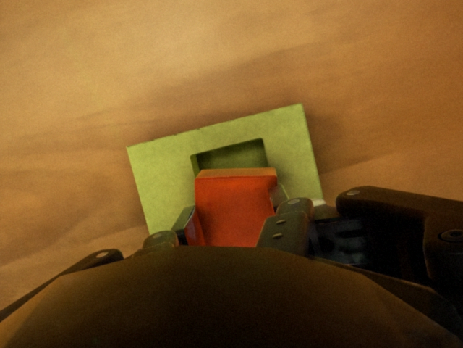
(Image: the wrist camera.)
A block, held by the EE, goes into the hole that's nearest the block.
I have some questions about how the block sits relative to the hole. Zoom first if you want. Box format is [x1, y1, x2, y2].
[110, 70, 330, 290]
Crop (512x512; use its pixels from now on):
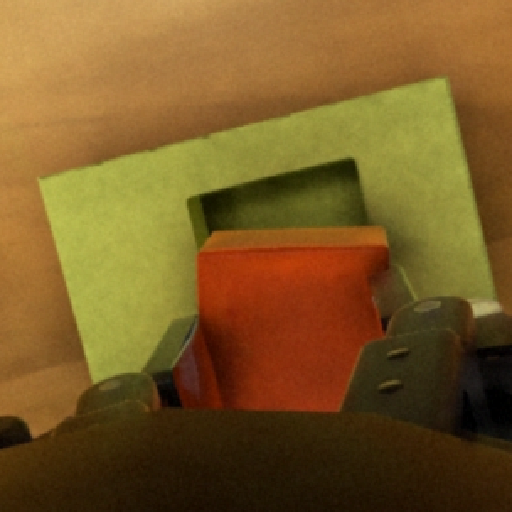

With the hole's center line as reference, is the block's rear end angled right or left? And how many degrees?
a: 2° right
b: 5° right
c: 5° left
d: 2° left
a

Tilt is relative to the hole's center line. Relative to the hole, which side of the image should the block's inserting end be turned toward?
Right

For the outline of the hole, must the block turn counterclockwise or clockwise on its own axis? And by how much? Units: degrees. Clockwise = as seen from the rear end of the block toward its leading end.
counterclockwise, 12°

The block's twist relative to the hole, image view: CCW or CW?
CW

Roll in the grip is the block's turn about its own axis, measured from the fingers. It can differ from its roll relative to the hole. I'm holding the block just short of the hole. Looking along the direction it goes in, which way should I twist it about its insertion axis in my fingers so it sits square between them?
Counterclockwise

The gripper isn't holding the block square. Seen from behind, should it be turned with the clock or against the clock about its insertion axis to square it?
It should be turned against the clock.

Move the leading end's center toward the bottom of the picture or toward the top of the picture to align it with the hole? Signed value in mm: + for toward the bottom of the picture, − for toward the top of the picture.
-10.8

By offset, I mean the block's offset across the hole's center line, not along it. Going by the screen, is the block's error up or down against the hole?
The error is down on the screen.

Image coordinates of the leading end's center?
(299, 311)

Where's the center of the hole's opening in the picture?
(288, 261)

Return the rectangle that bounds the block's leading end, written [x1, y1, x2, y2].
[210, 225, 387, 393]

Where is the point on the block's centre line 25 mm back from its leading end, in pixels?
(296, 340)

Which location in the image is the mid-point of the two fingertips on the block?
(296, 337)

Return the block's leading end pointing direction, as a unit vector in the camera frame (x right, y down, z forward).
[0.05, -0.15, 0.99]

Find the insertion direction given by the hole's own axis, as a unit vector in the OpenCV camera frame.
[0.08, -0.12, 0.99]

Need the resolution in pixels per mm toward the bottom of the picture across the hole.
4.5

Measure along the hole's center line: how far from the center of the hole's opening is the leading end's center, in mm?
Unclear when looking along the axis: about 0 to 6 mm. A side view would settle it.

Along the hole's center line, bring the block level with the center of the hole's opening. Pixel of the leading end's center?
(300, 310)
